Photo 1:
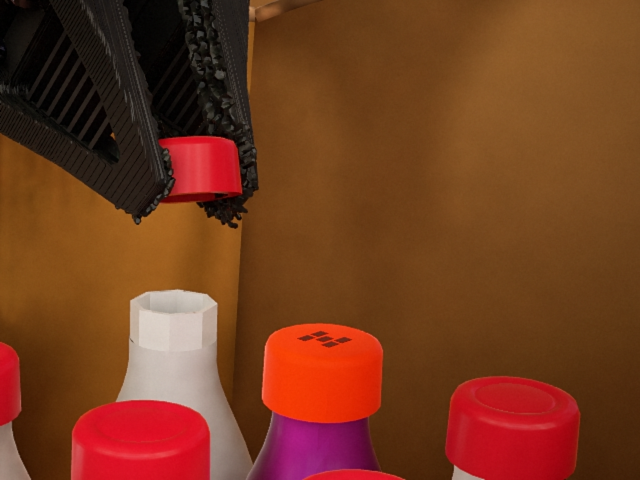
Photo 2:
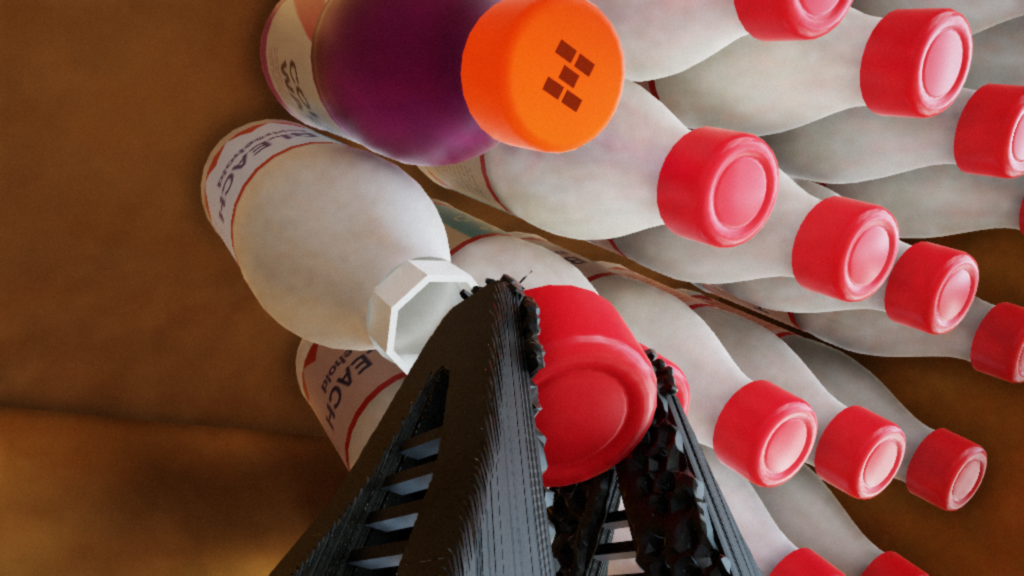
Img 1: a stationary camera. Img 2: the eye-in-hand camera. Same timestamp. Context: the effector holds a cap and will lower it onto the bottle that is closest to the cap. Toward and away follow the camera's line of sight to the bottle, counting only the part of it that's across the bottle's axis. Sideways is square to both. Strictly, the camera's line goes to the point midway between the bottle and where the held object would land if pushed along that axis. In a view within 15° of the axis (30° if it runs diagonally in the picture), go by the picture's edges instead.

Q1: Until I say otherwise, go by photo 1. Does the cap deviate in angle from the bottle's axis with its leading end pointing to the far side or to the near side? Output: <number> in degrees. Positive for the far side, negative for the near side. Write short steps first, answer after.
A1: Leading end at (187, 198)
10 mm back along its center line: (184, 161)
If it were straight, that would be at (188, 161)
The difference has a component of 2.1 px to the far side
At about 0.68 px/mm, that's 2.1 / 0.68 = 3.1 mm
Its rear end leans asin(3.1 / 10) = 18° that way, so its leading end points to the near side
=> -18
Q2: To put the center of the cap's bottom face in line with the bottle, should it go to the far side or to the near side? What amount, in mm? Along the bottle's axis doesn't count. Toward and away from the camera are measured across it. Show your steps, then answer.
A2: Photo 1: leading end at (187, 198), bottle at (174, 302)
Photo 2: leading end at (543, 363), bottle at (442, 328)
Let g be the gap along the axis, d the offset away from photo 1's camera, and s the offset to the right in photo 1
s ≈ 3.1 mm
In photo 1 it looks 28.0 mm out along the axis: 0.95 g + 0.3 d = 28.0
In photo 2 it looks -6.3 mm across the axis (down is positive): 0.9 d - 0.43 s = -6.3
Solving: g = 31.2 mm, d = -5.5 mm
=> 5.5 mm to the far side
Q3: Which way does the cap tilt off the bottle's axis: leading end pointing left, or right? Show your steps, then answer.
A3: Leading end at (187, 198)
10 mm back along its center line: (184, 161)
If it were straight, that would be at (188, 161)
The difference has a component of 3.7 px left
At about 3.76 px/mm, that's 3.7 / 3.76 = 1.0 mm
Its rear end leans asin(1.0 / 10) = 6° that way, so its leading end points right
=> right
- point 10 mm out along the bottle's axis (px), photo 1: (174, 267)
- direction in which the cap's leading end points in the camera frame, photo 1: [0.08, 1.00, -0.05]
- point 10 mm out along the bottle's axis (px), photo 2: (464, 347)
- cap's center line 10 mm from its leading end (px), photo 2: (562, 401)
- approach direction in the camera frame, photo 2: [-0.49, -0.29, 0.82]
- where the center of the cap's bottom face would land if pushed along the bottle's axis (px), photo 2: (461, 303)
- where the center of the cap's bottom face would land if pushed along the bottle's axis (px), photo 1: (185, 308)
